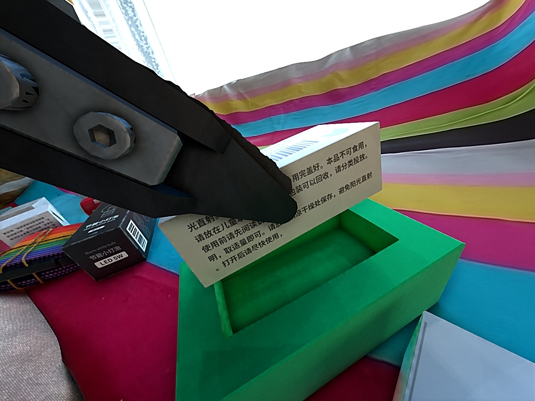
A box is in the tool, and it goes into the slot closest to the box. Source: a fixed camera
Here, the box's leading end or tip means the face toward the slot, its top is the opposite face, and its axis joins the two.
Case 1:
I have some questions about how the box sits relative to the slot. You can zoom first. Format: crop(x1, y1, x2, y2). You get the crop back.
crop(150, 71, 480, 401)
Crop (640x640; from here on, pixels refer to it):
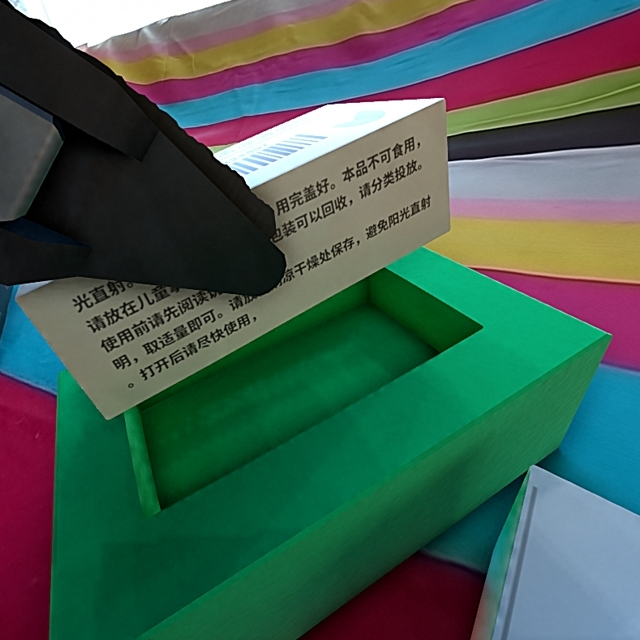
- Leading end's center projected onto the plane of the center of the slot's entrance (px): [268, 328]
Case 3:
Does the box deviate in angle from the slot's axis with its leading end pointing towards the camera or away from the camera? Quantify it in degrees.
Towards, 3°
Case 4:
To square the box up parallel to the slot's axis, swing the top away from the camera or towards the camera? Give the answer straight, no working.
Towards
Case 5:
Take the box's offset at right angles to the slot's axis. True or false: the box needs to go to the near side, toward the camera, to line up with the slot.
True
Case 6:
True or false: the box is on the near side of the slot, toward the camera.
False
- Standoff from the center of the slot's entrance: 14.6 mm
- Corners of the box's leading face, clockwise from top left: [101, 320], [345, 198], [452, 232], [107, 425]
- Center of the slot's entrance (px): [288, 351]
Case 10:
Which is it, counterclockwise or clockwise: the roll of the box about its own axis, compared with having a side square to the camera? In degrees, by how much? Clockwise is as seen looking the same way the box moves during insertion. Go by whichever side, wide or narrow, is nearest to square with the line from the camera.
Counterclockwise, 15°
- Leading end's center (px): [258, 281]
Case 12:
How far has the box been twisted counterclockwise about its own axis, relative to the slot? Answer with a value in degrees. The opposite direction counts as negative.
-1
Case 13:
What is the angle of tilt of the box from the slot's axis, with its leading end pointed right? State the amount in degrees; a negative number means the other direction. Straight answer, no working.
7
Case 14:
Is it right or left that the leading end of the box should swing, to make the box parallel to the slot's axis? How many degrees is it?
Left, 7°
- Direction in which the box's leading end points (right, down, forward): [0.32, 0.84, 0.45]
